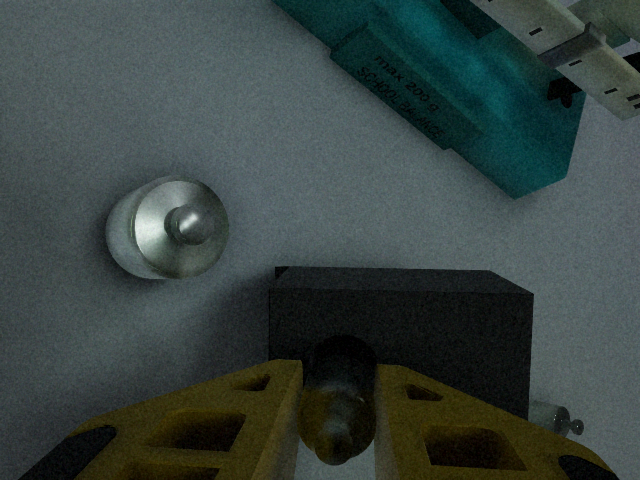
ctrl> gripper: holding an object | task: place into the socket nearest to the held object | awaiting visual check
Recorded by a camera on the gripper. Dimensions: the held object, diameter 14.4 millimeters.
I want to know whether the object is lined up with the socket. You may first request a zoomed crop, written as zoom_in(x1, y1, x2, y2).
zoom_in(250, 290, 440, 480)
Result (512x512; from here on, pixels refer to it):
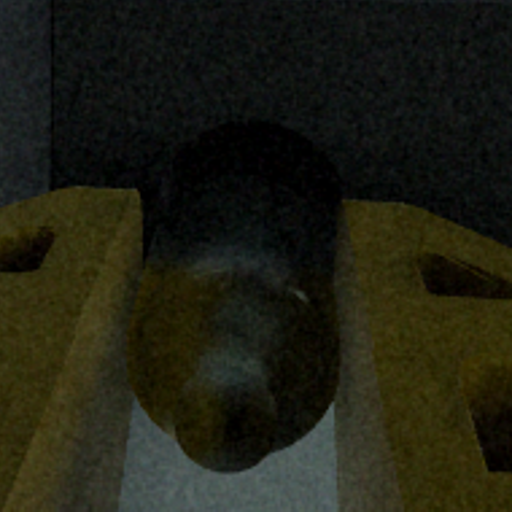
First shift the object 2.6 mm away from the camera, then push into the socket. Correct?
Not yet. That move goes the wrong way. Swing the object's rear end 5° towards the camera, pivoting on its leading end. Shift the object 2.6 mm towards the camera. Then guide it straight in.
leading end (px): (243, 259)
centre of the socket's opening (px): (251, 214)
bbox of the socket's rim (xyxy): [157, 120, 347, 306]
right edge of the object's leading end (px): (337, 270)
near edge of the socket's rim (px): (259, 120)
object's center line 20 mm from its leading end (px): (227, 406)
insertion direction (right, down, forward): [0.07, -0.08, 0.99]
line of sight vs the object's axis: 26°
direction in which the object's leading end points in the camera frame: [0.09, -0.16, 0.98]
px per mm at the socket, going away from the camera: 12.3
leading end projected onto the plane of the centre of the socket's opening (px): (244, 245)
